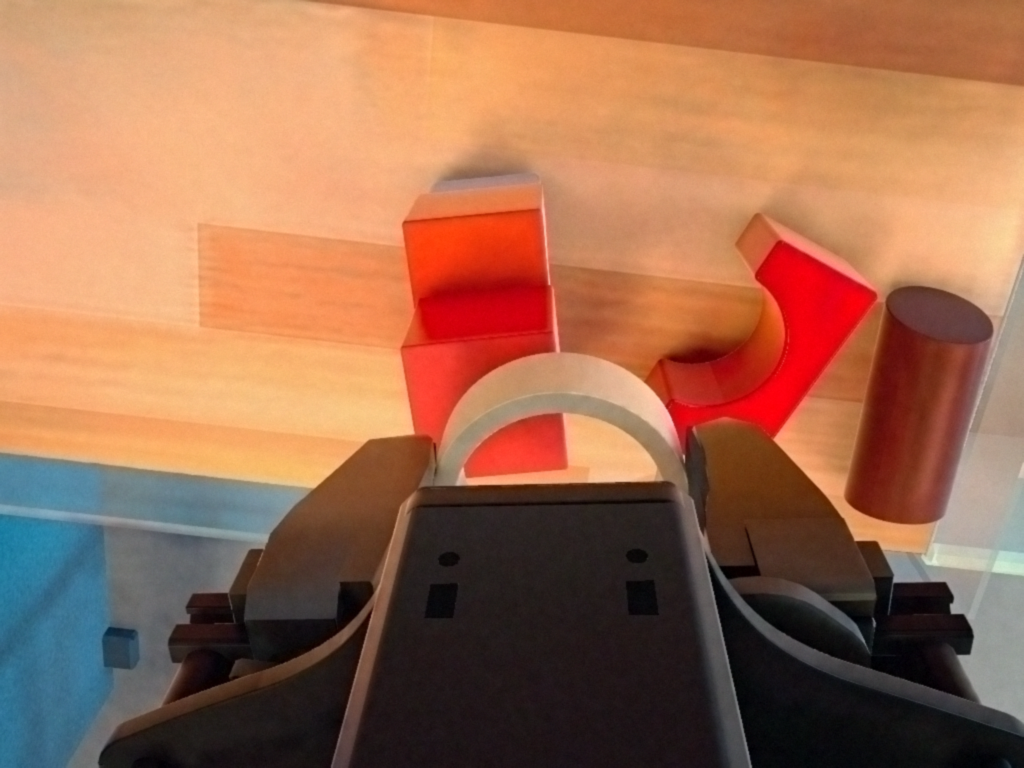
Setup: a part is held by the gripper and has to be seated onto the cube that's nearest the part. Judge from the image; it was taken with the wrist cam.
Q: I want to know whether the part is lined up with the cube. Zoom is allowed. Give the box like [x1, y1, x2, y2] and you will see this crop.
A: [320, 140, 910, 730]
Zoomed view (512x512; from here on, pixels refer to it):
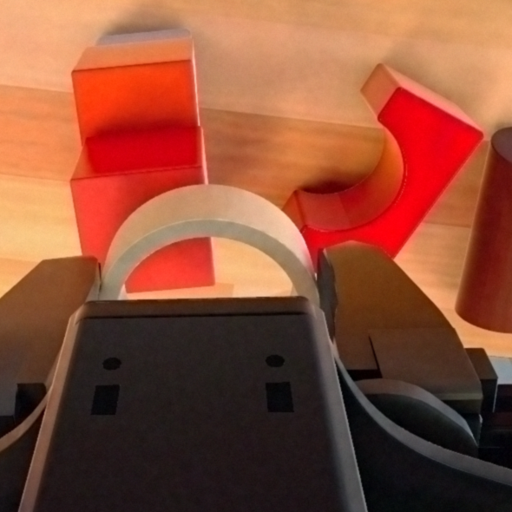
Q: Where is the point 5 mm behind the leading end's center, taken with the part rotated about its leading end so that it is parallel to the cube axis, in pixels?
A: (208, 290)
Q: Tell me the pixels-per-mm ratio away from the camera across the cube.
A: 4.1
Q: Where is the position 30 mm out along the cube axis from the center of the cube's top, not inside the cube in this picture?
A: (134, 302)
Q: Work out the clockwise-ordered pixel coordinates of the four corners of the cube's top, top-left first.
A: (67, 179), (203, 166), (216, 288), (87, 298)
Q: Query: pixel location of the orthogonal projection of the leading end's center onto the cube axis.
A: (137, 279)
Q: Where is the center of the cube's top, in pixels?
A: (143, 235)
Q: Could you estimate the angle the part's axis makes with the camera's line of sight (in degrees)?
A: 30°
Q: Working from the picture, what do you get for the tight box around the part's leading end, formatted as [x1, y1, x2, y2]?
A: [105, 183, 312, 363]
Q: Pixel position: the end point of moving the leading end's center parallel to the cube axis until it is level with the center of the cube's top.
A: (207, 233)
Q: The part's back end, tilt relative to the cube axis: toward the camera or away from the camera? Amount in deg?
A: away, 2°
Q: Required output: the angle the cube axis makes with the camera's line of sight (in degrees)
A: 25°
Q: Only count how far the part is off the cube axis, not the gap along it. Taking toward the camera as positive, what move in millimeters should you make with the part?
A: -1.3 mm
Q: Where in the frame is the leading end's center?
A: (208, 278)
